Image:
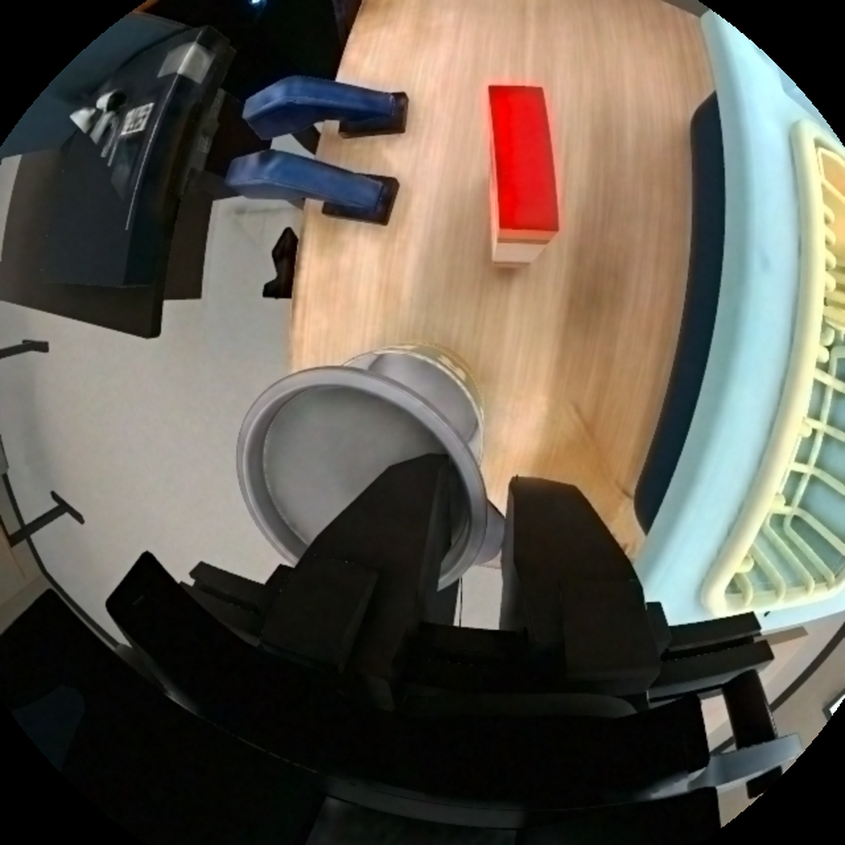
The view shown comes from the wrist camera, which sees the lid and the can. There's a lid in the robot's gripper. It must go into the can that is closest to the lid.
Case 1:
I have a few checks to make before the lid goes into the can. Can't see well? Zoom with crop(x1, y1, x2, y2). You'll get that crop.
crop(210, 330, 560, 680)
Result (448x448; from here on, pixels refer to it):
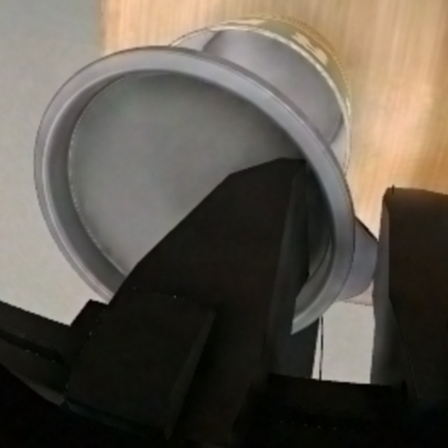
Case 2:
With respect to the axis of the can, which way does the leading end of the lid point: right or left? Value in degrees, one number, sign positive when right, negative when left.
+2
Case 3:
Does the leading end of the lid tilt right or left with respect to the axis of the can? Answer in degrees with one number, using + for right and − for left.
+2
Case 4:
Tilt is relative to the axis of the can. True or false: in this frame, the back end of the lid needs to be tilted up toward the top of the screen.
True
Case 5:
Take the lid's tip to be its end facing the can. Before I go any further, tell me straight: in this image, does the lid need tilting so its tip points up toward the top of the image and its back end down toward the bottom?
No
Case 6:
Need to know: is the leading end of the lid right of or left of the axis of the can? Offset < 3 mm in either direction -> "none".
none
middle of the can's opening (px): [233, 142]
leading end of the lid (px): [189, 203]
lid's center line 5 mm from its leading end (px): [180, 216]
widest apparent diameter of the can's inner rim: 219 px
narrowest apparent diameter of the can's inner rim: 199 px
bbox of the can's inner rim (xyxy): [132, 29, 346, 237]
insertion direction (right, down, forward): [0.17, -0.29, 0.94]
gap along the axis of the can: 36.8 mm
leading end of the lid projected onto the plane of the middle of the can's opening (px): [234, 141]
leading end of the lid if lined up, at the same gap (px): [189, 204]
